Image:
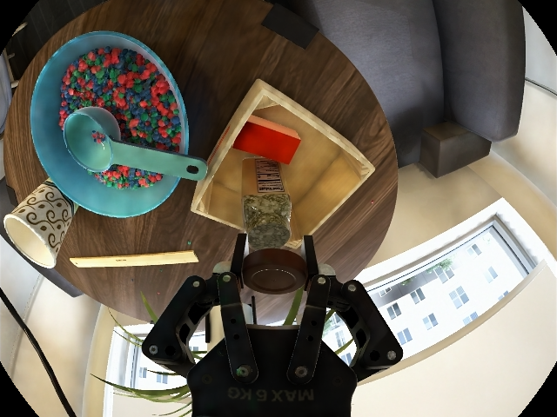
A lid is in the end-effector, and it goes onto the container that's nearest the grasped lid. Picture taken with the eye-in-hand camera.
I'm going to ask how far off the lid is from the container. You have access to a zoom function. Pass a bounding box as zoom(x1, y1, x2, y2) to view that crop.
zoom(200, 190, 320, 310)
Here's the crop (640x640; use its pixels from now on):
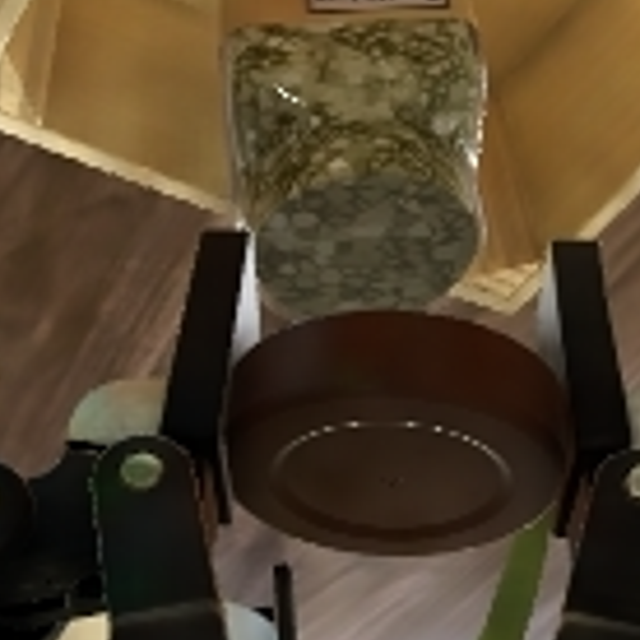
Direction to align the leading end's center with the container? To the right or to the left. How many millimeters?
0.8 mm left
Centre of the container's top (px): (366, 259)
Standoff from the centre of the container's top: 28.6 mm
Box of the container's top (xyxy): [244, 173, 487, 334]
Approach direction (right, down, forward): [-0.14, -0.65, 0.75]
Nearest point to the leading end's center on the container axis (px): (389, 418)
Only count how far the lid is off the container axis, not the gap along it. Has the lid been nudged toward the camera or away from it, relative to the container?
Toward it
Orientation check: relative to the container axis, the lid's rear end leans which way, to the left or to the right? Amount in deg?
10° left
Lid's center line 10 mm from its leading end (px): (391, 474)
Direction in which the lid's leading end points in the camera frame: [0.03, -0.66, 0.75]
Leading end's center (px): (394, 409)
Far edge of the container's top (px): (377, 334)
